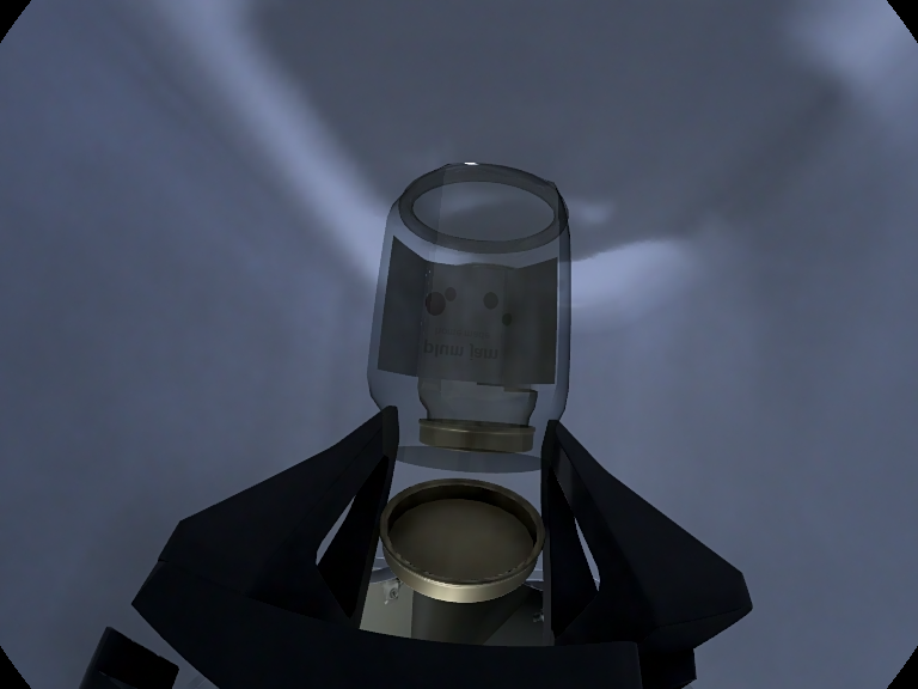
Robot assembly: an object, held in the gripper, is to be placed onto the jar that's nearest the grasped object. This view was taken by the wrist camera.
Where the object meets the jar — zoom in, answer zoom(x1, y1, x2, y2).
zoom(330, 360, 610, 640)
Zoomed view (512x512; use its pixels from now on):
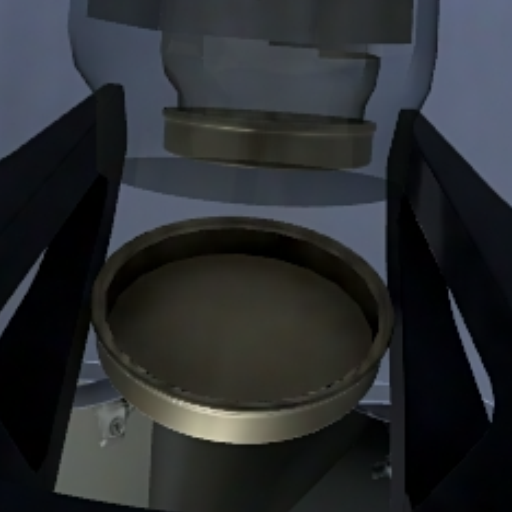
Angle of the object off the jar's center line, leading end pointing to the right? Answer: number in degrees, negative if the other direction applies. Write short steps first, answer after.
Leading end at (243, 295)
10 mm back along its center line: (239, 340)
If it were straight, that would be at (238, 352)
The difference has a component of 0.5 px to the left
At about 6.21 px/mm, that's 0.5 / 6.21 = 0.1 mm
Its rear end leans asin(0.1 / 10) = 1° that way, so its leading end points to the right
Answer: 1
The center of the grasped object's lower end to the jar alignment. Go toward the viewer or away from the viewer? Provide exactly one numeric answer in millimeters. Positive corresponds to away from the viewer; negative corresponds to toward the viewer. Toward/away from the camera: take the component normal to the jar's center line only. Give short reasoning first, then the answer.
Leading end at (243, 295), jar at (250, 177)
Gap along the axis ≈ 21.2 mm
Pushed straight on, it lands at (253, 165)
Its miss has a component of 12.6 px away from the viewer
Scale that way ≈ 0.9 px/mm
Offset = 12.6 / 0.9 = 14.0 mm
Answer: -14.0
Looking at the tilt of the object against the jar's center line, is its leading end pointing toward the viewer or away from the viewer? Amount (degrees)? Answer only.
22 degrees toward
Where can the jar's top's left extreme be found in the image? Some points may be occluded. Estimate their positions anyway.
(98, 163)
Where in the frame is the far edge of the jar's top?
(252, 160)
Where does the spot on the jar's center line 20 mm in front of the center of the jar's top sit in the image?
(239, 317)
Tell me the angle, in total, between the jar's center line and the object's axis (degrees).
22
